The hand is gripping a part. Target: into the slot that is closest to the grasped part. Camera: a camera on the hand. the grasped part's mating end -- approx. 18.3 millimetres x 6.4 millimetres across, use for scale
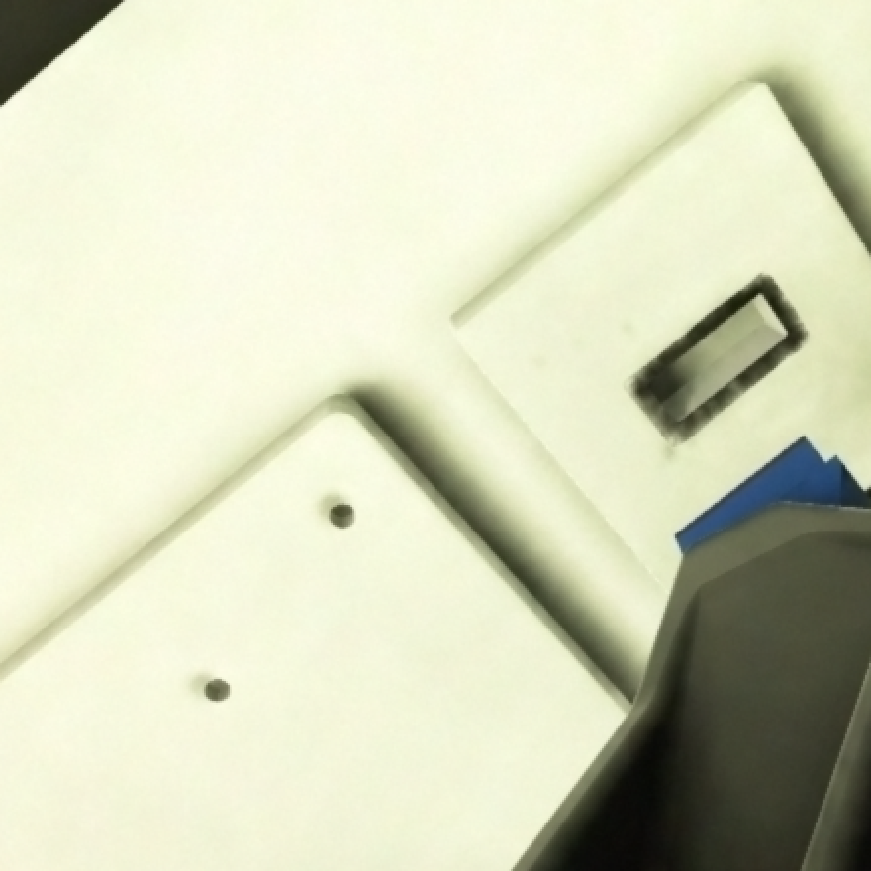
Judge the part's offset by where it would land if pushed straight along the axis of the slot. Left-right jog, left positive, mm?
-5 mm
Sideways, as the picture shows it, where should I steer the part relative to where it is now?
Further right
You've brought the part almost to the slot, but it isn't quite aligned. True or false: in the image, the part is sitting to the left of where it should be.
True
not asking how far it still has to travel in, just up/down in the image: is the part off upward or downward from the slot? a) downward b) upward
a
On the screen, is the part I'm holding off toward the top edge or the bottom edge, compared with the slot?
bottom
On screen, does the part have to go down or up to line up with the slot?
Up
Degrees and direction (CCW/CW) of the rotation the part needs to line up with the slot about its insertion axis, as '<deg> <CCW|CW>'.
3 CW
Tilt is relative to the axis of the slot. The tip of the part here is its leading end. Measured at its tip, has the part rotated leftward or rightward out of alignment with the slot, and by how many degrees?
Rightward, 5°
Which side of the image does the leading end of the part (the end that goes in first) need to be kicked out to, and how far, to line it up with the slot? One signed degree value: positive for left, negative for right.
5°
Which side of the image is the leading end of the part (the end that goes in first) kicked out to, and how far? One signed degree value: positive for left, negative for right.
-5°
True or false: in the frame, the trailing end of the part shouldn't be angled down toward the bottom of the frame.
True
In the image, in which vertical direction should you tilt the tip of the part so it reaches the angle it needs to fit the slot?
Down
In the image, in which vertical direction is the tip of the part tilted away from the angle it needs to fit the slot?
Up
